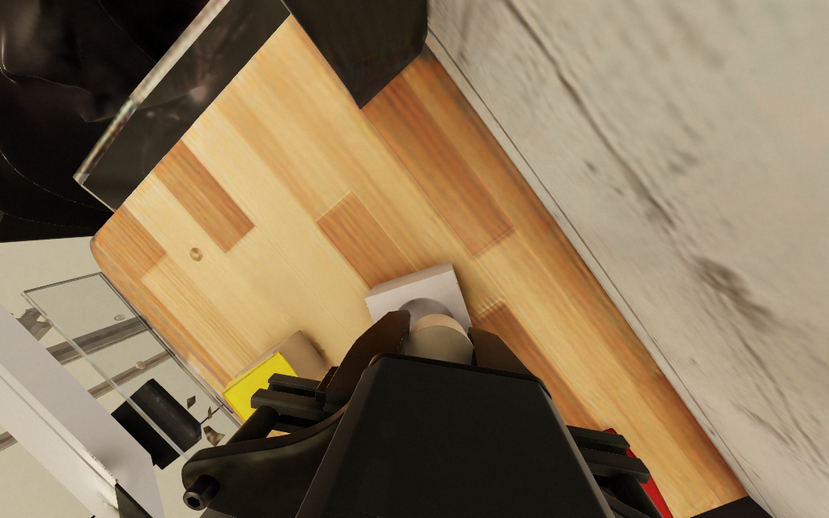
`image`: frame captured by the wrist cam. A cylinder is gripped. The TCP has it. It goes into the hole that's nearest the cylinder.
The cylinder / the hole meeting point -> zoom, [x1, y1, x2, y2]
[380, 270, 520, 410]
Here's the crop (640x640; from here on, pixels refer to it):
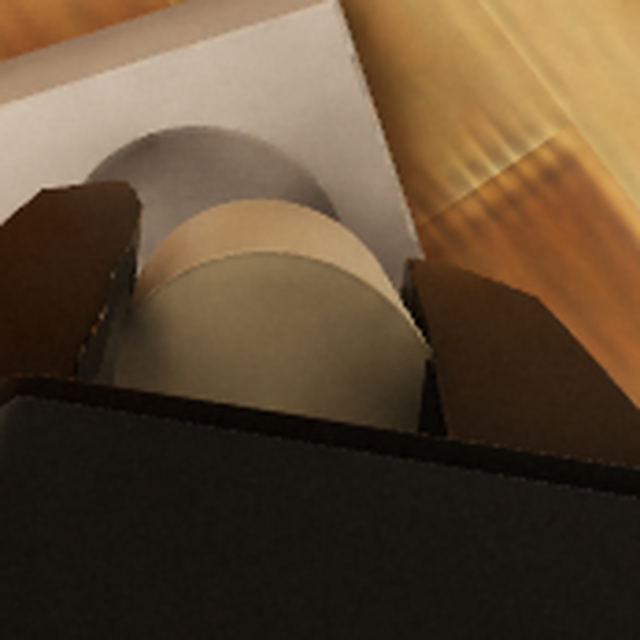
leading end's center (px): (262, 338)
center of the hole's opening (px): (201, 263)
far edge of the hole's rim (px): (195, 394)
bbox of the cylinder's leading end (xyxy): [124, 198, 402, 481]
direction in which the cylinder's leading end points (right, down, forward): [0.07, 0.08, 0.99]
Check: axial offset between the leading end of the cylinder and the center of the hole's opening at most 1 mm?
no
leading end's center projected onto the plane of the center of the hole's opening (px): (262, 283)
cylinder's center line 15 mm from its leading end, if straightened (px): (262, 424)
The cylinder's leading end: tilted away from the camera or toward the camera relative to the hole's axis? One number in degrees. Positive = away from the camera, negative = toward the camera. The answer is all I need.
15
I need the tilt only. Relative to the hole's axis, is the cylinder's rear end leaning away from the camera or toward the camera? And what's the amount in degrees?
toward, 15°
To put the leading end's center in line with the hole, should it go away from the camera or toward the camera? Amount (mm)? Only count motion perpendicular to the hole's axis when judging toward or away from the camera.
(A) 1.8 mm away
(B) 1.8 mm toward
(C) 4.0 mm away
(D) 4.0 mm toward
B
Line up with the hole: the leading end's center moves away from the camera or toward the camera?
toward
